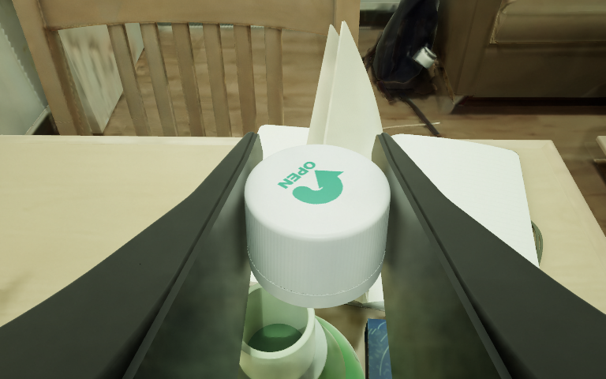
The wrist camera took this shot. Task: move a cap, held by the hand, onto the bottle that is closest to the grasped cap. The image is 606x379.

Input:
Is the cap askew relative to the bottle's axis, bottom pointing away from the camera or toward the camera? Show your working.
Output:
If it were straight, the cap would be seen about 36° from end-on
It's seen about 41° from end-on
Its rear end leans 41 - 36 = 5° away from the camera, so its bottom points toward the camera
Answer: toward

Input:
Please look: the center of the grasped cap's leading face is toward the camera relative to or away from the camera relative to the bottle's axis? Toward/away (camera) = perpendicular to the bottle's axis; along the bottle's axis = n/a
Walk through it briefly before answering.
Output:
Bottom at (315, 251), bottle at (271, 316)
Gap along the axis ≈ 34.2 mm
Pushed straight on, it lands at (315, 323)
Its miss has a component of 10.6 px toward the camera
Scale that way ≈ 3.18 px/mm
Offset = 10.6 / 3.18 = 3.3 mm
Answer: toward

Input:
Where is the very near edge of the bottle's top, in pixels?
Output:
(273, 359)

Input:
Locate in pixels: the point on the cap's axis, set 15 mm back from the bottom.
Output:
(316, 204)

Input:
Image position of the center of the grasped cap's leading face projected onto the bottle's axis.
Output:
(261, 244)
